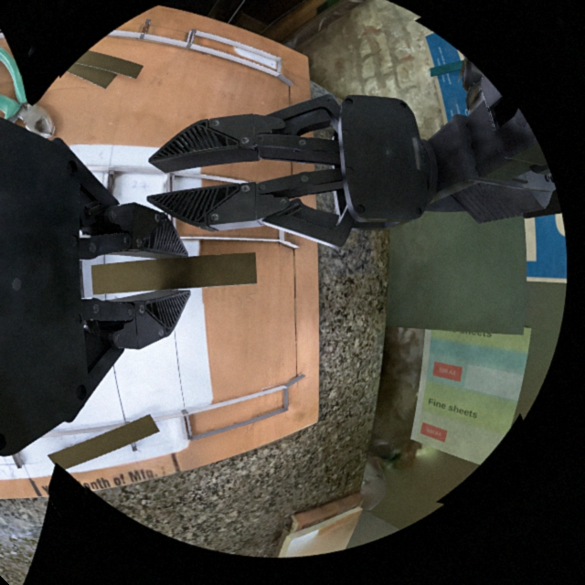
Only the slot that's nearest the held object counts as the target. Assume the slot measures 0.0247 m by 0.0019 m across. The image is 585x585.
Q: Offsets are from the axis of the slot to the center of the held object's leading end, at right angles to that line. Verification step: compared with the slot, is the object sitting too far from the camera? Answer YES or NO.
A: NO

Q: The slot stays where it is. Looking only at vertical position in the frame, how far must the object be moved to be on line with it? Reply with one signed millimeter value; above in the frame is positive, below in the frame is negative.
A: -2.1 mm
